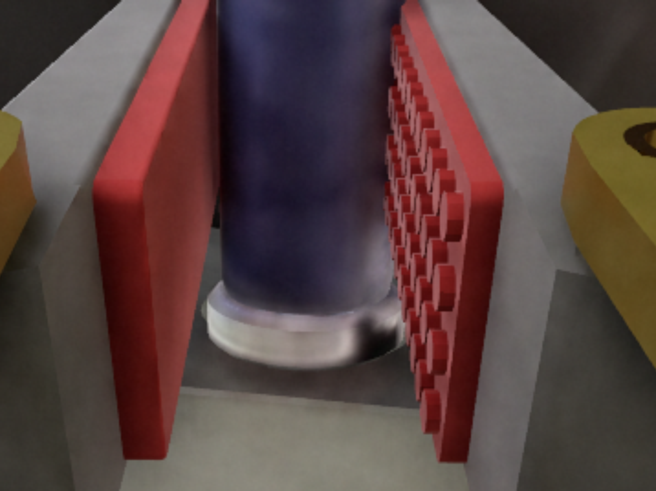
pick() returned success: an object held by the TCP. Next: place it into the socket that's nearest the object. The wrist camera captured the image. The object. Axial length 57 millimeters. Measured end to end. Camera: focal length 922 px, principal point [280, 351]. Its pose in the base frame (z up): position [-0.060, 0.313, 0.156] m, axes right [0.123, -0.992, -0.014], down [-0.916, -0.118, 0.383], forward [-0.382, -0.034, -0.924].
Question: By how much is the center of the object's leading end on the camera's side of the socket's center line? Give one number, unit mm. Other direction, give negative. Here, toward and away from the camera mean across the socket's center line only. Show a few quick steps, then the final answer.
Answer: Leading end at [305, 335], socket at [305, 319]
Gap along the axis ≈ 2.4 mm
Pushed straight in, it lands at [303, 353]
Its miss has a component of 34.6 px towards the camera
Scale that way ≈ 2.88 px/mm
Offset = 34.6 / 2.88 = 12.0 mm
Answer: 12.0
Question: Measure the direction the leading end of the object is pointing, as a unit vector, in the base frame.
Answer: [-0.99, -0.11, -0.05]
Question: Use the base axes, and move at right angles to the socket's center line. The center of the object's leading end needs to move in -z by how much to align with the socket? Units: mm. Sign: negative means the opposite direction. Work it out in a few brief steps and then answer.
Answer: Move right ≈ -0.4 mm, along [0.00, -1.00, 0.06]
Move away from the camera ≈ 12.0 mm, along [0.00, -0.06, -1.00]
z: -0.4 × 0.06 + 12.0 × -1.0 = -12.0 mm
Answer: 12.0
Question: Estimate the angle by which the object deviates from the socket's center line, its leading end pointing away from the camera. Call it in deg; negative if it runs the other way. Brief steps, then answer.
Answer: If it were straight, the object would be seen about 69° from end-on
It's seen about 66° from end-on
Its back end leans 69 - 66 = 3° towards the camera, so its leading end points away from the camera
Answer: 3
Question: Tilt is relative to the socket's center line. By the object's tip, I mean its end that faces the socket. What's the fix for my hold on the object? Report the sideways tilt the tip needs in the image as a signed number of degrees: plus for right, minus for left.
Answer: -6°
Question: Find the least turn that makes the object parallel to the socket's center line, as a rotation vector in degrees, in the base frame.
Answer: [0, 3, -7]
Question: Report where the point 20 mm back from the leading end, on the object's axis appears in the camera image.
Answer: [309, 169]
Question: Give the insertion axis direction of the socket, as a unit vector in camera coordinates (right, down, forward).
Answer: [-0.12, 0.92, 0.38]
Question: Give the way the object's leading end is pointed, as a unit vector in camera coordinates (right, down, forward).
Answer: [-0.01, 0.90, 0.43]
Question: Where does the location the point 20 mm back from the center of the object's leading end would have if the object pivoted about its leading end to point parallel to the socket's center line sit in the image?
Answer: [329, 169]
